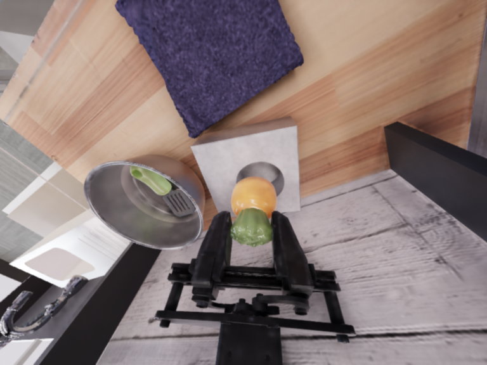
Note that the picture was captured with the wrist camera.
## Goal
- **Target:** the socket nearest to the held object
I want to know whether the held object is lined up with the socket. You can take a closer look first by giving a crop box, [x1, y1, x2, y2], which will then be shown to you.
[190, 140, 320, 270]
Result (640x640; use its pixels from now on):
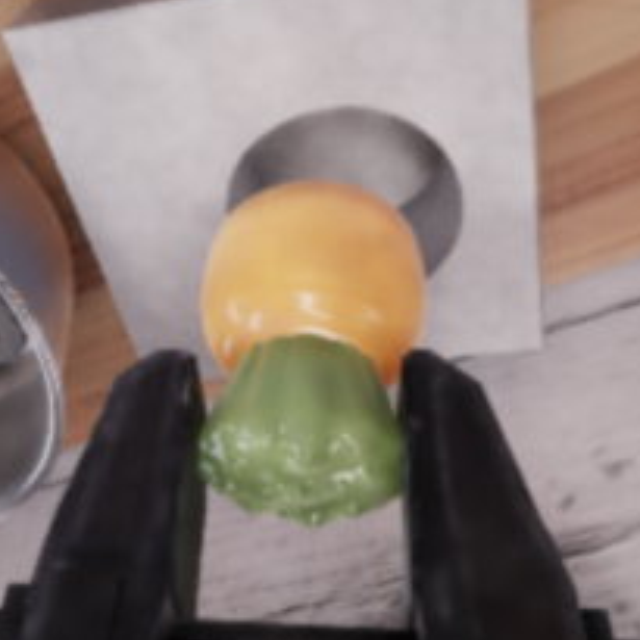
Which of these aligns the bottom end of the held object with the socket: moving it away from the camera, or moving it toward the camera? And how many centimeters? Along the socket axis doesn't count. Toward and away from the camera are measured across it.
toward, 0.60 cm
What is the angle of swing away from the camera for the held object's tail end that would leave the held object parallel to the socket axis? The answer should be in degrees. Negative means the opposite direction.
-10
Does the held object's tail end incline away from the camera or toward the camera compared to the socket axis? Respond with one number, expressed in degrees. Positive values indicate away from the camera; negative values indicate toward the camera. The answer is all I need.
10
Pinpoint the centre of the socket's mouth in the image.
(342, 214)
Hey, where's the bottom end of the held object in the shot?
(316, 248)
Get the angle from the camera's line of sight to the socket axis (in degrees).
34°
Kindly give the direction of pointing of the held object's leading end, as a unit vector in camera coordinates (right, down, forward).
[0.09, -0.69, 0.72]
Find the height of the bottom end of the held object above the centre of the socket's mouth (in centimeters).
0.27 cm
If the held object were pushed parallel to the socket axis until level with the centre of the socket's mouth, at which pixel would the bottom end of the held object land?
(317, 239)
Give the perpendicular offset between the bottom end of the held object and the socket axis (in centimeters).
0.75 cm
